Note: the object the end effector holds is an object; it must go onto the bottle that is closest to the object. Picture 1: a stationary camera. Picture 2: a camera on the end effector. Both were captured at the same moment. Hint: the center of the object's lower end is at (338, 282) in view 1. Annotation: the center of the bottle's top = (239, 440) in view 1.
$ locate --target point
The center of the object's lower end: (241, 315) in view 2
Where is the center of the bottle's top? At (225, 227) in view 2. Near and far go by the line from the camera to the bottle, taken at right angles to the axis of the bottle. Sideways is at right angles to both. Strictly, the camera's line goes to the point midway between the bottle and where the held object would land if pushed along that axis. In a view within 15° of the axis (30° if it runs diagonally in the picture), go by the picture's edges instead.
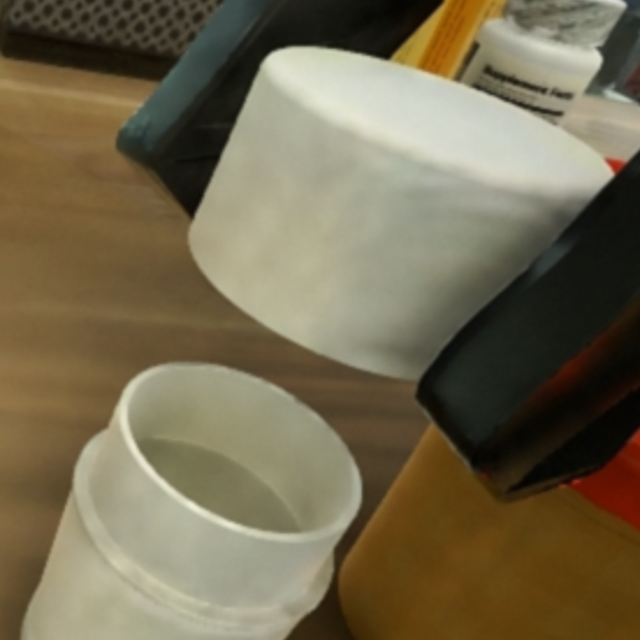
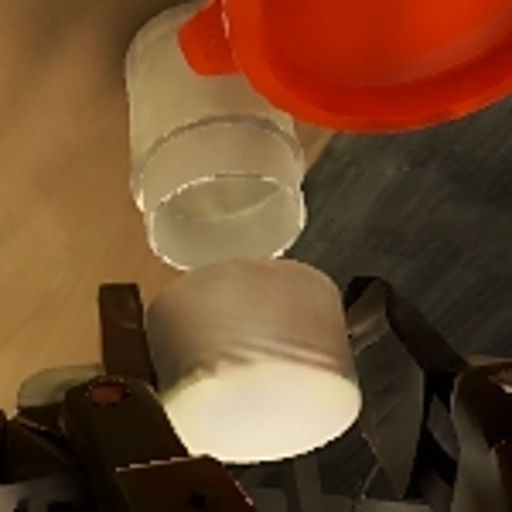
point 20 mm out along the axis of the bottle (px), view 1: (311, 303)
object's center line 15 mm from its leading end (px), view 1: (408, 152)
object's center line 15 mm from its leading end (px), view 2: (254, 393)
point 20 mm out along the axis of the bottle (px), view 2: (239, 316)
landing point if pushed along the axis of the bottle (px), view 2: (226, 216)
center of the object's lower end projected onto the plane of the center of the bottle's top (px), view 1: (257, 433)
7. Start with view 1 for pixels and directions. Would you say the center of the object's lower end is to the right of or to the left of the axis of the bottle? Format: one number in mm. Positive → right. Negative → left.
1
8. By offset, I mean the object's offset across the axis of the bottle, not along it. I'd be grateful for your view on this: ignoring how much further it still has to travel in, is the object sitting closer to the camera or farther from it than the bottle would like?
farther
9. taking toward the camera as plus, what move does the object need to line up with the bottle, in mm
+3 mm
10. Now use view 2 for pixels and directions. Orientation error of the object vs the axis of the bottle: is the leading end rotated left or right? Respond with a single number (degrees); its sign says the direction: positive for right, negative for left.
0
